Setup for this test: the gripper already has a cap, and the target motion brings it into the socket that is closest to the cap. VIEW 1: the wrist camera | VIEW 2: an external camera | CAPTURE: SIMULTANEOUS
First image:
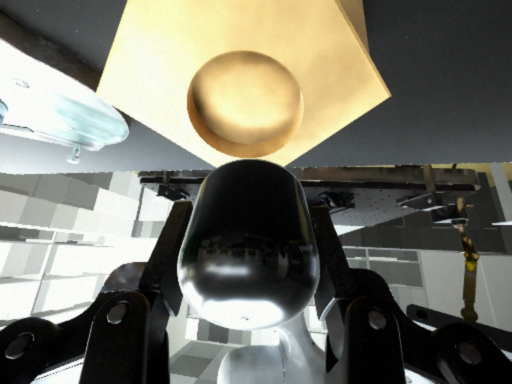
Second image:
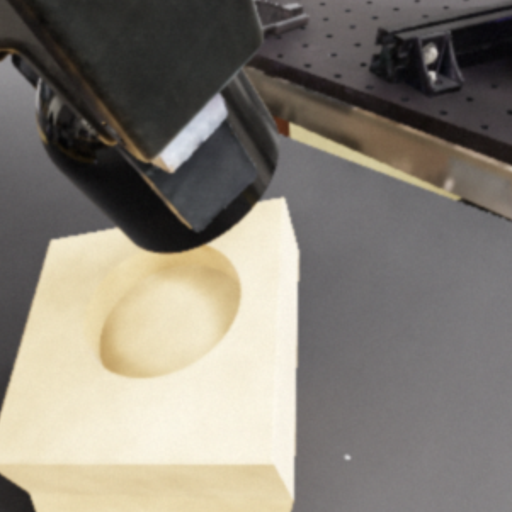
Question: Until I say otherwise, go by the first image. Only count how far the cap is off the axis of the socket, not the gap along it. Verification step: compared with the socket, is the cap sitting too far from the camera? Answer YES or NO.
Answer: YES
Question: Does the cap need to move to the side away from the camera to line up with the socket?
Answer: No
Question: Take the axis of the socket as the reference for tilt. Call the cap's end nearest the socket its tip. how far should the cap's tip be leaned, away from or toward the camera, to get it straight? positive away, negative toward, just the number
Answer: -13°
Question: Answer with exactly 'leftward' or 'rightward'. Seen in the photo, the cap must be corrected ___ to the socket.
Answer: leftward
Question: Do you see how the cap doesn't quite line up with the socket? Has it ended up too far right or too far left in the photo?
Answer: It's ended up too far right.
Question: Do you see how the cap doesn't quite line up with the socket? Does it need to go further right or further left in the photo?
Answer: It needs to go further left.
